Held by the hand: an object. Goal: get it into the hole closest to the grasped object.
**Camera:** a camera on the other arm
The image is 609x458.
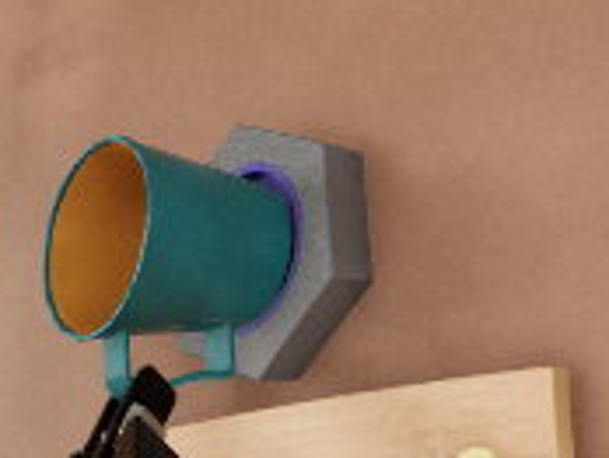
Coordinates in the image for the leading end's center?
(243, 256)
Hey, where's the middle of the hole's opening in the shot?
(242, 248)
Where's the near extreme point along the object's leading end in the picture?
(290, 262)
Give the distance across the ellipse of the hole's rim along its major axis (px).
158 px
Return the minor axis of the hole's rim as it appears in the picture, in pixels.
97 px
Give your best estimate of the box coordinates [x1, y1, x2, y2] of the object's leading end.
[198, 185, 292, 329]
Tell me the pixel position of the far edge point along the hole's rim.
(196, 243)
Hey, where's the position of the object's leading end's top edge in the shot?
(258, 185)
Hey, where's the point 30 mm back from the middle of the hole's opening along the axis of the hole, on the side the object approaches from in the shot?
(200, 243)
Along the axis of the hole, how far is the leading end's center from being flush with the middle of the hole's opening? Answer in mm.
Unclear from this far: about 0 to 34 mm. A closer look would help.
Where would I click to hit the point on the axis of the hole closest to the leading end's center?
(238, 248)
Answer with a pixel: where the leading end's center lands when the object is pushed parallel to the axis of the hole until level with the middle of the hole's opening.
(247, 257)
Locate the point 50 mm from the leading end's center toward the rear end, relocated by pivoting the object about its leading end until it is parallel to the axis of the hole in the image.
(170, 249)
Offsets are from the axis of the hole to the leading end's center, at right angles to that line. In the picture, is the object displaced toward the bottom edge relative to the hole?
Yes
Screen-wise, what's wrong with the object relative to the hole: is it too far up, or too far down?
It's too far down on the screen.
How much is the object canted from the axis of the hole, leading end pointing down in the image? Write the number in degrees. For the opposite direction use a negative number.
+1.3
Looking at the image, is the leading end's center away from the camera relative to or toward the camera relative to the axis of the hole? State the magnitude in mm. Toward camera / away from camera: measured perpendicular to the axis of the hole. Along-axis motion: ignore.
Can't tell exactly from this view: somewhere between 13 mm toward and 2 mm toward. A closer look or another angle would help.
